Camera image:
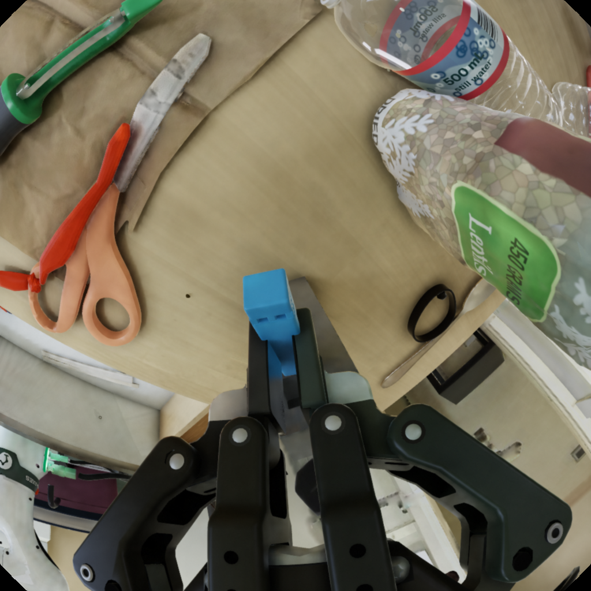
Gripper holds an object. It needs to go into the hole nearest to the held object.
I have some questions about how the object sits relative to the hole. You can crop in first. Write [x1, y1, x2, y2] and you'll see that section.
[180, 260, 400, 480]
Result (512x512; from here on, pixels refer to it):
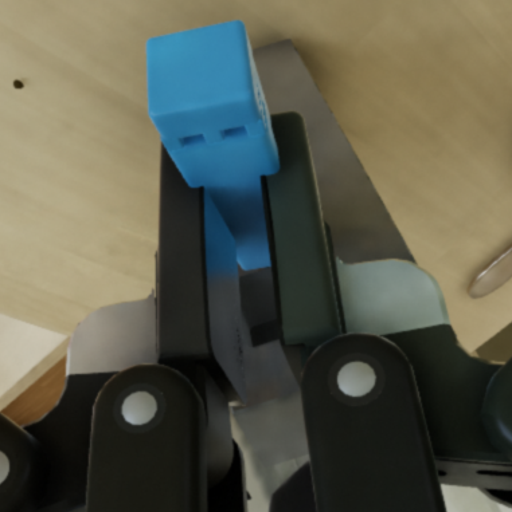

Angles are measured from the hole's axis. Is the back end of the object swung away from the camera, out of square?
No

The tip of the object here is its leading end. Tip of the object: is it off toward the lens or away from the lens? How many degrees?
Away from the lens, 18.5°

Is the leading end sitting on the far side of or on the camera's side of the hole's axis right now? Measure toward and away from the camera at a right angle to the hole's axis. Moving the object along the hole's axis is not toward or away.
far side

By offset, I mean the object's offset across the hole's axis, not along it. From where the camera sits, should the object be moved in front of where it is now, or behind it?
in front

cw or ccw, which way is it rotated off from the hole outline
cw

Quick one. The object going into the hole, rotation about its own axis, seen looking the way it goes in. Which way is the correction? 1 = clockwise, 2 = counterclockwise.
2
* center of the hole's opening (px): (280,299)
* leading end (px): (271,240)
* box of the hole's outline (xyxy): [226, 253, 337, 349]
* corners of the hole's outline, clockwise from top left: (226,280), (310,253), (337,319), (247,349)
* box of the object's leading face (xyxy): [236, 207, 308, 273]
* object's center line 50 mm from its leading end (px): (217,113)
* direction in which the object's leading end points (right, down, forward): [0.14, 0.53, 0.84]
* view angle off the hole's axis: 32.7 degrees
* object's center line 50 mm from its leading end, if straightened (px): (215,25)
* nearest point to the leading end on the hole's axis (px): (277,290)
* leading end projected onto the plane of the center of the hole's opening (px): (274,250)
